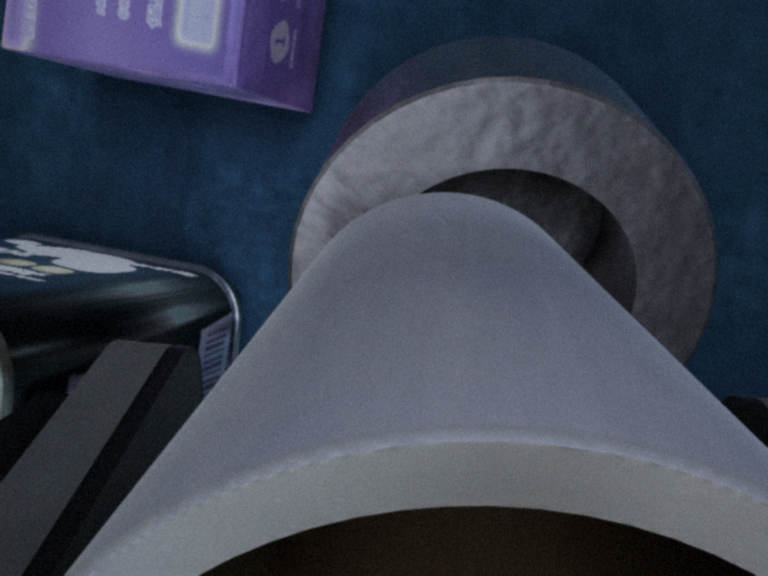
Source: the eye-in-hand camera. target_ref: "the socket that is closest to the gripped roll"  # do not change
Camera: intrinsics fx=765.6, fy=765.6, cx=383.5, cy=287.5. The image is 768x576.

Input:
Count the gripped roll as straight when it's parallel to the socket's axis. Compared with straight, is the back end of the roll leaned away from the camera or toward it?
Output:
Toward the camera
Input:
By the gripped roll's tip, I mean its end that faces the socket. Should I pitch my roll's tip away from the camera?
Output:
No.
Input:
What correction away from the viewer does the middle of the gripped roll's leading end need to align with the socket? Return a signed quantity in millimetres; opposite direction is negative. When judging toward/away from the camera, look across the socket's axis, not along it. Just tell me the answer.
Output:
3.1
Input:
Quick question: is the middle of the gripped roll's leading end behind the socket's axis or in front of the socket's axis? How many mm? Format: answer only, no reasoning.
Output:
In front, 3.1 mm
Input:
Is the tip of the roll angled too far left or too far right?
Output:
Too far left
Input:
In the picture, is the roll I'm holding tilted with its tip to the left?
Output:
Yes
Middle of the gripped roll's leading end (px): (437, 329)
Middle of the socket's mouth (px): (496, 292)
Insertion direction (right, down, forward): [0.09, -0.45, 0.89]
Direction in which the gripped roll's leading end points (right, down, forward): [0.06, -0.22, 0.97]
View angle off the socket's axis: 27°
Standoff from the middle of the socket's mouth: 19.0 mm
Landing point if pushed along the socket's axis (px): (440, 279)
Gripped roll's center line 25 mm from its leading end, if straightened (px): (432, 420)
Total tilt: 14°
